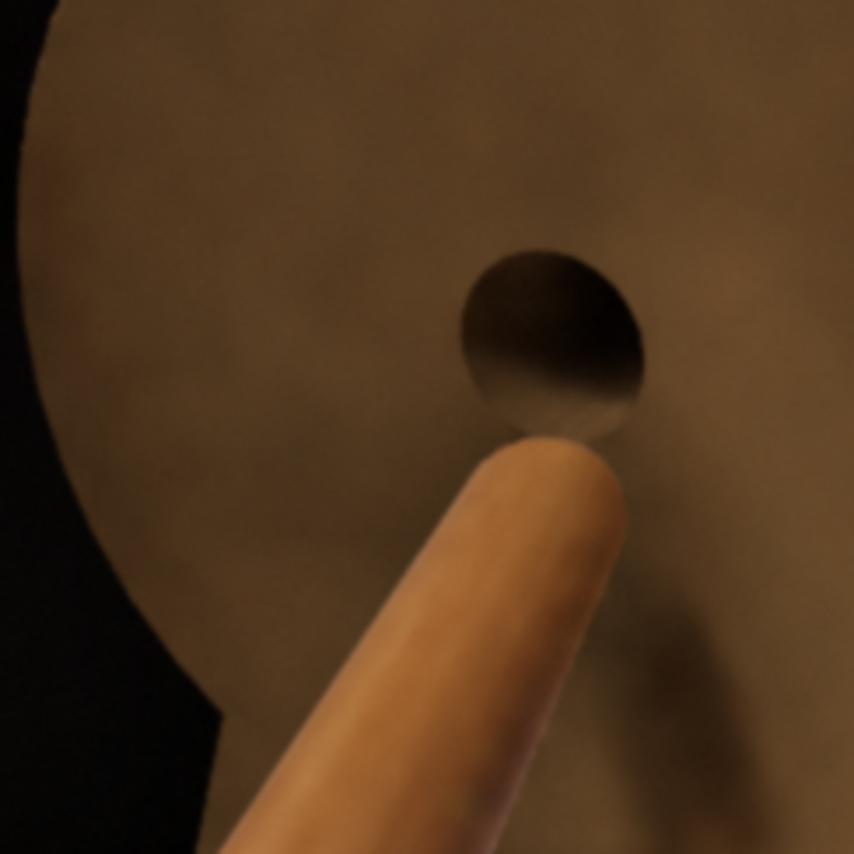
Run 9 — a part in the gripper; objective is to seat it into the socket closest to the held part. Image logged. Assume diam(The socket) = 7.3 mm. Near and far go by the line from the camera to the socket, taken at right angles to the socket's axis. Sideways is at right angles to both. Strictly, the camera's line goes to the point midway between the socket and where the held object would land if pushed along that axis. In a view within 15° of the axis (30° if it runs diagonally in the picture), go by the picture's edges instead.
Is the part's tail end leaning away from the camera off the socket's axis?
No
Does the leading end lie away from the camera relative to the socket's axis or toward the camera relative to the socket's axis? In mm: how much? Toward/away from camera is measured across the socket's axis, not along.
0.0 mm
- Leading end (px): (552, 501)
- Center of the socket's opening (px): (551, 347)
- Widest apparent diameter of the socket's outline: 204 px
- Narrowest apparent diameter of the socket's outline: 172 px
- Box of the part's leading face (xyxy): [471, 424, 634, 577]
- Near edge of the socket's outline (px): (620, 293)
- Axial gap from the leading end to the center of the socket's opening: 5.4 mm
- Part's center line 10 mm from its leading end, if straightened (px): (394, 632)
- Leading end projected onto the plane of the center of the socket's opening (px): (624, 441)
